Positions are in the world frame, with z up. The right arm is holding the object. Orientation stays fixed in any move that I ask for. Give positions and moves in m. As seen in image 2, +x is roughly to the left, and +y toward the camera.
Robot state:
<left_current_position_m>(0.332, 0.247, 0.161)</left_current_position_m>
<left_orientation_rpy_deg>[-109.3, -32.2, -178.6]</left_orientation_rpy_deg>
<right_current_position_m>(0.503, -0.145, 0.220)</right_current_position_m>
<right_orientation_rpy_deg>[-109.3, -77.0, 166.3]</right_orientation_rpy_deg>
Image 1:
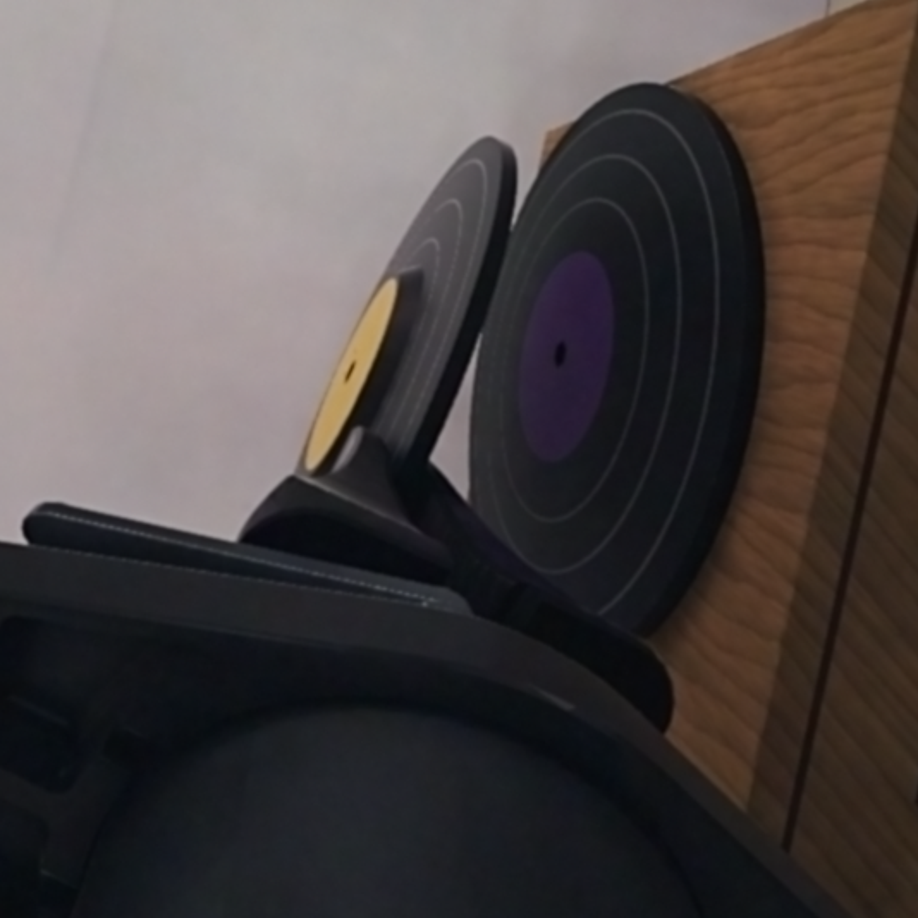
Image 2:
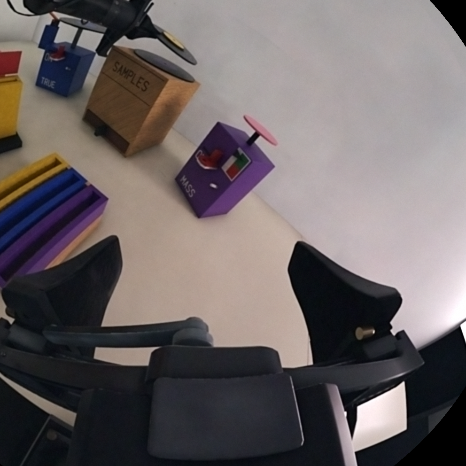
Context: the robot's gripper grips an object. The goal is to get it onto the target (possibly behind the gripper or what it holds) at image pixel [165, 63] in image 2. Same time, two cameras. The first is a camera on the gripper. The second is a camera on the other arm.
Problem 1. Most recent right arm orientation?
[-109.3, -77.0, 166.3]
